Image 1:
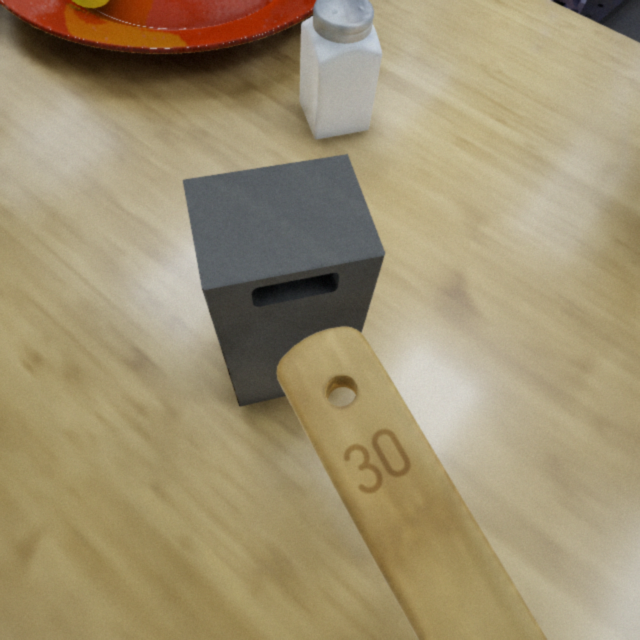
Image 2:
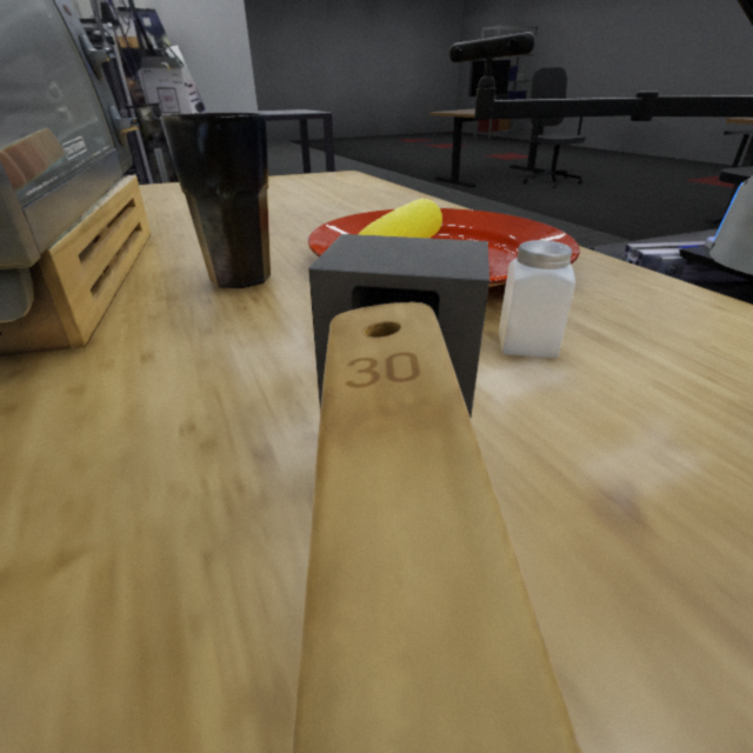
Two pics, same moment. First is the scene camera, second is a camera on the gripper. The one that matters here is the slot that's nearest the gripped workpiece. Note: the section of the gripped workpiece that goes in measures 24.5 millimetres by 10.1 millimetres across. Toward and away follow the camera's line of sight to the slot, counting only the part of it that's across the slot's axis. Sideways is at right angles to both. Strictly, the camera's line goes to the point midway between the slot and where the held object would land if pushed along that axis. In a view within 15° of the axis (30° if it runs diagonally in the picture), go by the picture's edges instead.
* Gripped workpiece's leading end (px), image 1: (310, 340)
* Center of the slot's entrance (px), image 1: (296, 290)
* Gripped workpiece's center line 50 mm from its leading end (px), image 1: (413, 523)
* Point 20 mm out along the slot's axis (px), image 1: (313, 353)
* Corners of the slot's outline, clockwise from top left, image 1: (250, 288), (340, 271), (336, 291), (253, 307)
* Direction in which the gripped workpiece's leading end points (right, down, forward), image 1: [-0.46, -0.79, 0.40]
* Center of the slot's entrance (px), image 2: (394, 306)
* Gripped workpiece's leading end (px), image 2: (381, 319)
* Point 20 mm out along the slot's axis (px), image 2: (382, 337)
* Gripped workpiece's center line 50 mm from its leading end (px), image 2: (395, 446)
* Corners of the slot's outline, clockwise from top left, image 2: (351, 285), (440, 291), (437, 327), (352, 320)
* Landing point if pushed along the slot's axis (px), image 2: (393, 292)
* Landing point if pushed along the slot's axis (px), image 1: (294, 283)

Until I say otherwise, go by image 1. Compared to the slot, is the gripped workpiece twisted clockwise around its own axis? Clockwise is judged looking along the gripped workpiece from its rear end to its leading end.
No

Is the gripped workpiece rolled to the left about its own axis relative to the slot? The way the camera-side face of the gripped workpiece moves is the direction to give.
Yes

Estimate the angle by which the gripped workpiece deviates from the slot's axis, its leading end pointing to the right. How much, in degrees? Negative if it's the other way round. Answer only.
-13

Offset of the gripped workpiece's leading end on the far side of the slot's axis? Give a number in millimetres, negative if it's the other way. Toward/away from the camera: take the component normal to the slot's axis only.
-4

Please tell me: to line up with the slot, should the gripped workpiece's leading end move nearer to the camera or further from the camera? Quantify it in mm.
Further, 4 mm

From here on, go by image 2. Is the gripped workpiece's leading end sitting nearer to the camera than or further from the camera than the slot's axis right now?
Nearer

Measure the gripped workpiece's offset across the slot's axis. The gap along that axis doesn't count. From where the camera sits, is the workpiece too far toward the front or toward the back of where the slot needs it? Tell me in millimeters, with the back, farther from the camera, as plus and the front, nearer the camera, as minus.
-4 mm

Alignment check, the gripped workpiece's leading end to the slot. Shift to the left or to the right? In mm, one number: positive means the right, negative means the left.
2

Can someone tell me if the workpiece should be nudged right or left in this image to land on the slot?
It should be nudged right.
